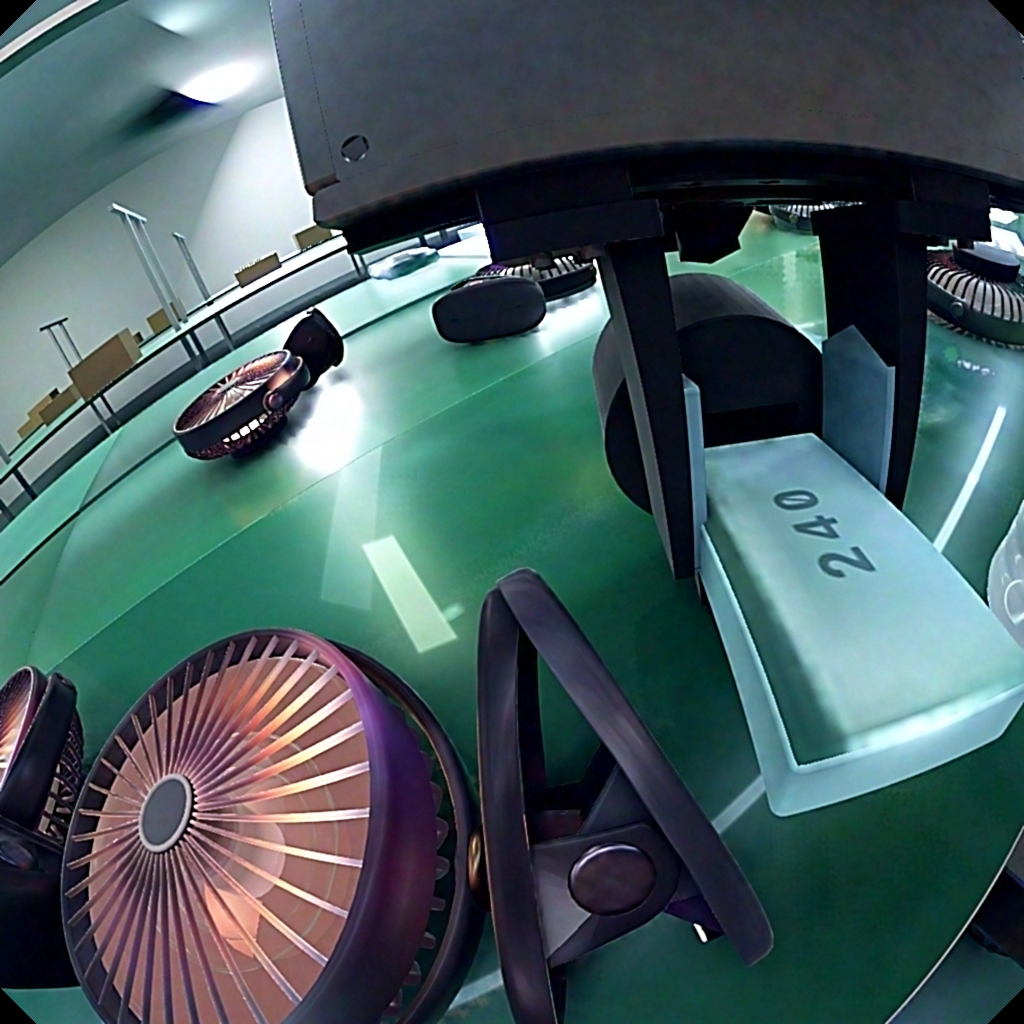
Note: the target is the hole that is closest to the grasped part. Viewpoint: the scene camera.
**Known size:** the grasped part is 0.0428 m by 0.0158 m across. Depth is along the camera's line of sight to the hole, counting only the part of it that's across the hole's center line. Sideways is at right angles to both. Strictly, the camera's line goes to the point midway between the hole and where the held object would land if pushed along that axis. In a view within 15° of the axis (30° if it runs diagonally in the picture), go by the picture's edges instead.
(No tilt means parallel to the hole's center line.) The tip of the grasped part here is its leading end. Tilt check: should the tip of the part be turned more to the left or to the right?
right
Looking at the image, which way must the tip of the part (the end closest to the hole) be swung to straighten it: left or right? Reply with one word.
right
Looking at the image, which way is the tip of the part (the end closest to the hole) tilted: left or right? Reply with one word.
left
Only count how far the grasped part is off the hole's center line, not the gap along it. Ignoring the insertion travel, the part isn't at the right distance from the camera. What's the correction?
Bring it closer to the camera.
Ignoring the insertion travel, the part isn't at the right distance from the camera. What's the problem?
It's too far from the camera.
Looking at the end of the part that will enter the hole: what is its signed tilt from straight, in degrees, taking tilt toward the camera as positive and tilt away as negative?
-12°
